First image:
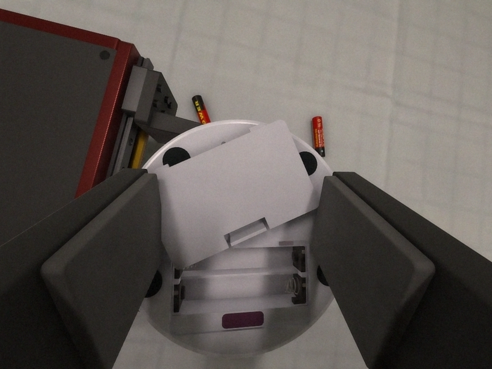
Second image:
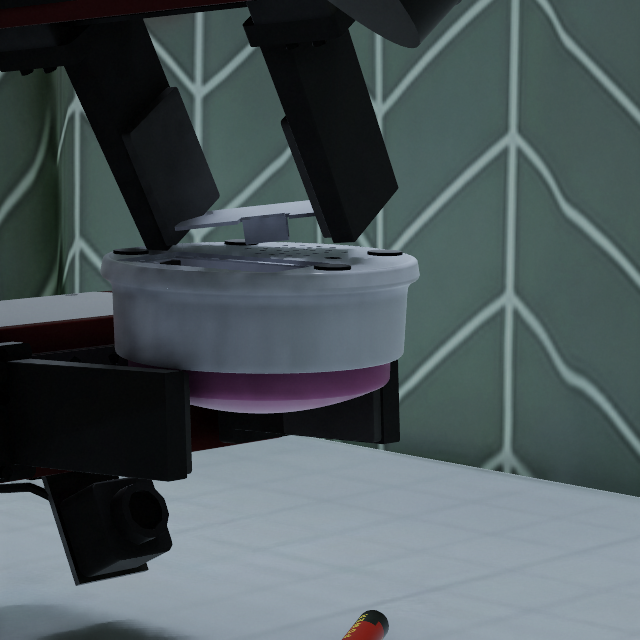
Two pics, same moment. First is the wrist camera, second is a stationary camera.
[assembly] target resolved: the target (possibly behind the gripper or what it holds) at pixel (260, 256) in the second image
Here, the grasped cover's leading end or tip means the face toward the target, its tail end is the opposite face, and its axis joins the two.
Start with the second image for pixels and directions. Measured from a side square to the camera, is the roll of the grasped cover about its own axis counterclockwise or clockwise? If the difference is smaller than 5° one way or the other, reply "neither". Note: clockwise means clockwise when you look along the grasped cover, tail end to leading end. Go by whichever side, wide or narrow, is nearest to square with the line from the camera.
Clockwise
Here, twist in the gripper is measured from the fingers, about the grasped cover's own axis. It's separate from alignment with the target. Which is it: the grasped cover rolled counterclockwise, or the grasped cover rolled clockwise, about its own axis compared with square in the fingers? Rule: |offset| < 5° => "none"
Counterclockwise
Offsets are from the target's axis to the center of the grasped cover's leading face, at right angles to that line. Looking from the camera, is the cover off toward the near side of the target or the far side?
Far side
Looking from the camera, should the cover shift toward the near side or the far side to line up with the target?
Near side
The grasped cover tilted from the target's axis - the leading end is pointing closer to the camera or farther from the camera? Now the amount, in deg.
Farther, 2°
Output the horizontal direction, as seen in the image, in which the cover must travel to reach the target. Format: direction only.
left
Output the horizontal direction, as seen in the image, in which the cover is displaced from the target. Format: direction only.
right
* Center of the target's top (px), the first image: x=244, y=234
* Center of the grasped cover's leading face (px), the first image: x=244, y=225
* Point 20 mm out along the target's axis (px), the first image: x=254, y=245
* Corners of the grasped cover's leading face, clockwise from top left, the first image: x=227, y=228, x=259, y=214, x=262, y=221, x=230, y=235
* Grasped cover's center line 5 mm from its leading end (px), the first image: x=245, y=228
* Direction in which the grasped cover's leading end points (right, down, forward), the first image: [-0.05, -0.03, 1.00]
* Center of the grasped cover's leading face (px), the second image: x=267, y=242
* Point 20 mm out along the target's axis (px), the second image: x=262, y=183
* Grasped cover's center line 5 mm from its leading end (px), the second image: x=265, y=224
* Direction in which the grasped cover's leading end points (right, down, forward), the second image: [0.12, 0.98, 0.16]
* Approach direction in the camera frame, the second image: [-0.02, 0.99, 0.13]
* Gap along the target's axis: 4 mm
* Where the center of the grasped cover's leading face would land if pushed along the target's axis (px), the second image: x=267, y=255
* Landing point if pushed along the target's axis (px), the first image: x=243, y=223
